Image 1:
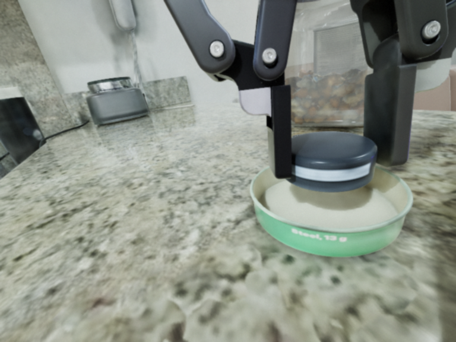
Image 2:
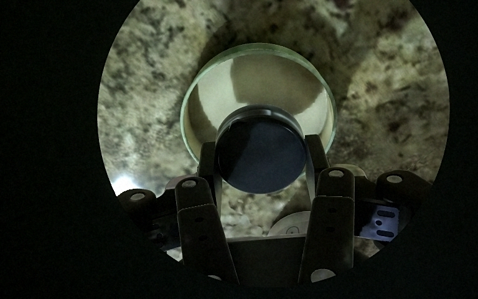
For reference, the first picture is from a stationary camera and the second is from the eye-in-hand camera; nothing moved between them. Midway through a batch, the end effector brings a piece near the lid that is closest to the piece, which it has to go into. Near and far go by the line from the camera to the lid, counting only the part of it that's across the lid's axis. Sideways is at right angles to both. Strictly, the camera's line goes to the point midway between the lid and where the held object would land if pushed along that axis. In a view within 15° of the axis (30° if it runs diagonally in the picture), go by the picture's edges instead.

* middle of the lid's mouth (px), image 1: [320, 182]
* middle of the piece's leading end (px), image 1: [323, 170]
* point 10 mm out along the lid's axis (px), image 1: [320, 164]
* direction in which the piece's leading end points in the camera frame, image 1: [0.15, 0.89, 0.43]
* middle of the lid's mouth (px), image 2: [258, 126]
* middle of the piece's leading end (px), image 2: [259, 142]
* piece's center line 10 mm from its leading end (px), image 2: [260, 154]
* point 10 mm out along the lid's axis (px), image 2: [258, 137]
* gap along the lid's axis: 8.4 mm
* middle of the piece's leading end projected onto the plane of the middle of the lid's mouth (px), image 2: [259, 133]
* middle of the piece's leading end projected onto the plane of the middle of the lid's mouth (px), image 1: [323, 185]
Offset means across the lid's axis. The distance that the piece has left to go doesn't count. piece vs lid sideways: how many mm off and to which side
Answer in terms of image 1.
1.4 mm, right
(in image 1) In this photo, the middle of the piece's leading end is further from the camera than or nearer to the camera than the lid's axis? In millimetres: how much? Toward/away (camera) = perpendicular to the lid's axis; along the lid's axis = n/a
3.5 mm nearer
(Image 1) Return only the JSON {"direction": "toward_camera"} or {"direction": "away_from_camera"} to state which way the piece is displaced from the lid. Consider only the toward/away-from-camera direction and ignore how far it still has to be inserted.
{"direction": "toward_camera"}
